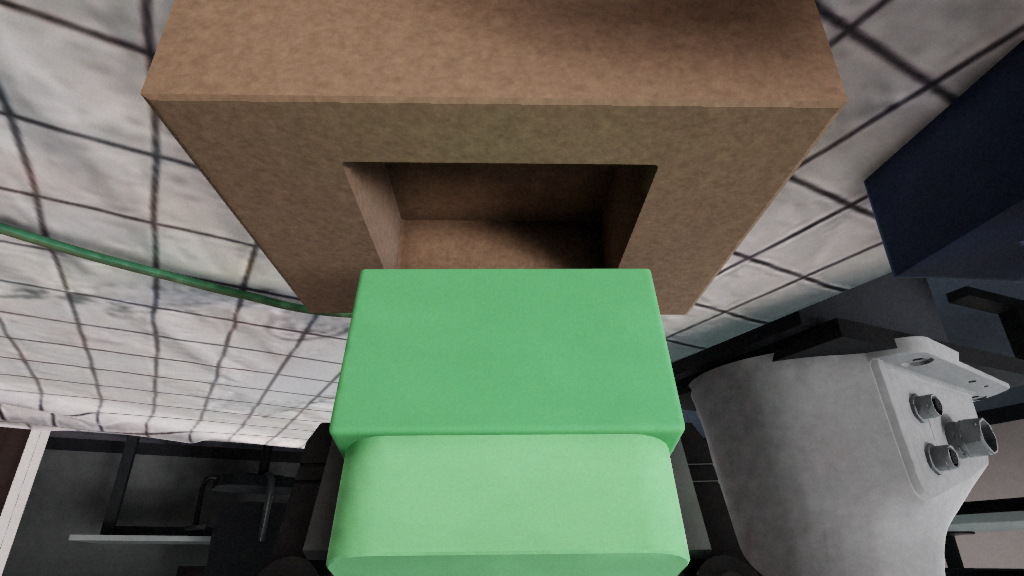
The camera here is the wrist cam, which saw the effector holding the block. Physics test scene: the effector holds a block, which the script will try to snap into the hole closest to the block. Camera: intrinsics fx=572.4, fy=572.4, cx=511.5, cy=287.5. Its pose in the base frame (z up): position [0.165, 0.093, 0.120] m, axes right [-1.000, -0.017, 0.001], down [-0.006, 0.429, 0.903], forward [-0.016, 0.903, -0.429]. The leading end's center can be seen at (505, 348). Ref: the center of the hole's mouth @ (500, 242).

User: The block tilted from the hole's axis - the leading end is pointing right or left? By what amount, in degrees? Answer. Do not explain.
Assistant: Left, 1 degree

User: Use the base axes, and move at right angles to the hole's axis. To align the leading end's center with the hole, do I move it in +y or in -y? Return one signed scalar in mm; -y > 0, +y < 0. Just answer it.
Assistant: +8

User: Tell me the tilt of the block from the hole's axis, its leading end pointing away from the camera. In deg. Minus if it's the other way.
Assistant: +14

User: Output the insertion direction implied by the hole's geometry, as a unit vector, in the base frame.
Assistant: [0.00, 0.00, -1.00]

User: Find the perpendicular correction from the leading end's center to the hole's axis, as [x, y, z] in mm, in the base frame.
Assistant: [1.4, -8.1, 0.0]

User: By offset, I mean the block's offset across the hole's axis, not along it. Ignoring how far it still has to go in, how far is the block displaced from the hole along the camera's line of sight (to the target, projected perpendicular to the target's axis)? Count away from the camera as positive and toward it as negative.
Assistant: +8 mm

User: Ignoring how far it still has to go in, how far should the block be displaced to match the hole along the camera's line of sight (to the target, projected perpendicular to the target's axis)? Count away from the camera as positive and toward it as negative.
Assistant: -8 mm

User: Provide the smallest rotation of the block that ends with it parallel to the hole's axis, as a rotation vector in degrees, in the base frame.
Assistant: [-14, 1, 0]

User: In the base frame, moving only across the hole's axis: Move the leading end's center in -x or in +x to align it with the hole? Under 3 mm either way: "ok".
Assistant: ok

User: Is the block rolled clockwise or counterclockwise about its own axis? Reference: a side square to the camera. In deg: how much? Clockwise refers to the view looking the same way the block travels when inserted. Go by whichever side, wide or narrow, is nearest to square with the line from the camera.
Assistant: Clockwise, 1 degree
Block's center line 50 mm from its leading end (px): (507, 557)
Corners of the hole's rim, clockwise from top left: (340, 161), (659, 164), (606, 296), (394, 295)
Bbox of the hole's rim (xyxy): [340, 161, 659, 296]
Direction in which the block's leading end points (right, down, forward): [-0.01, -0.77, 0.63]
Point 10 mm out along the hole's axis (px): (500, 276)
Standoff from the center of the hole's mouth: 26 mm
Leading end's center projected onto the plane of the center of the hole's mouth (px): (505, 257)
